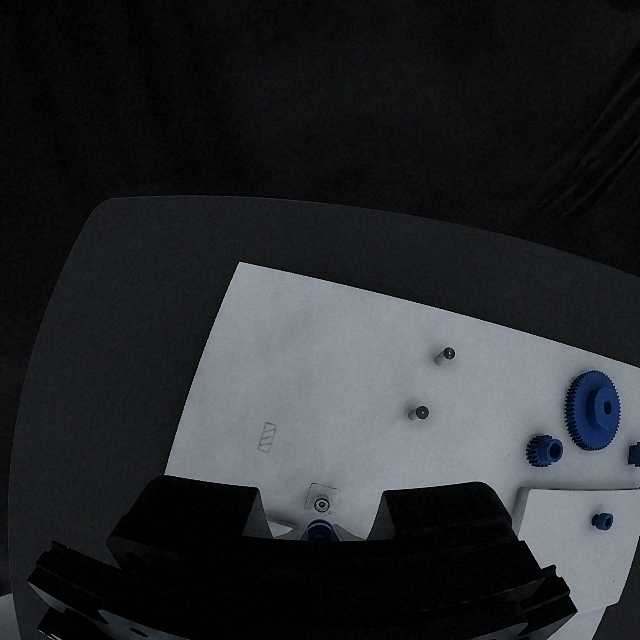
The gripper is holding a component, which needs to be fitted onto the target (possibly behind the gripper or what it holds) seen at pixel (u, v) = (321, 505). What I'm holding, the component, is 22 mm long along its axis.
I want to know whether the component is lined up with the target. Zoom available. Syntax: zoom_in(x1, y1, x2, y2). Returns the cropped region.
zoom_in(270, 470, 370, 570)
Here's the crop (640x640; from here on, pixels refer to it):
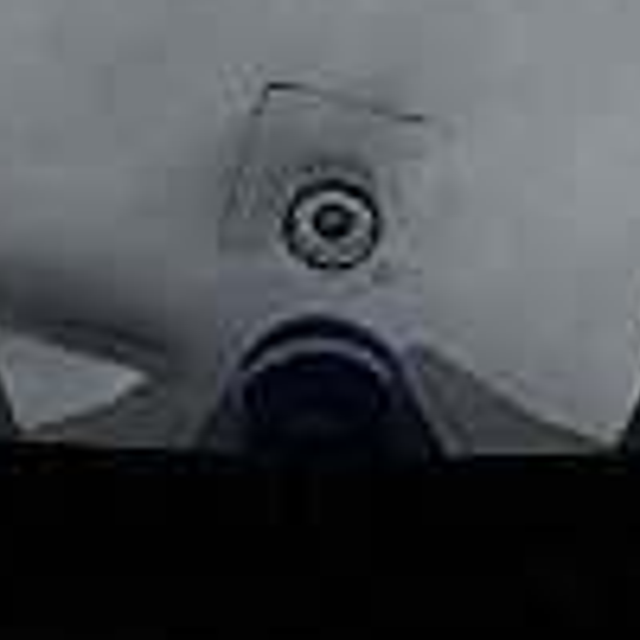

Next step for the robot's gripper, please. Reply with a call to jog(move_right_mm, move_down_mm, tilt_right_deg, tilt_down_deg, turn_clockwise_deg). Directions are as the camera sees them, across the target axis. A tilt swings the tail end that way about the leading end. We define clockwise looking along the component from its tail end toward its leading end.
jog(1.0, -12.9, -1, 5, 0)
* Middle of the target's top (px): (332, 227)
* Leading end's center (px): (319, 393)
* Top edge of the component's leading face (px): (319, 312)
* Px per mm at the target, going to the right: 11.8
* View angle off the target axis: 12.3 degrees
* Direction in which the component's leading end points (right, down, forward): [0.00, 0.45, 0.90]
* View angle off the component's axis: 11.7 degrees

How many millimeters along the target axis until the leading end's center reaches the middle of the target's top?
Hard to tell when looking along the axis: about 0 to 16 mm. A look from the side would settle it.
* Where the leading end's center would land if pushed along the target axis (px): (320, 364)
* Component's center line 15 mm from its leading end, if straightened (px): (315, 448)
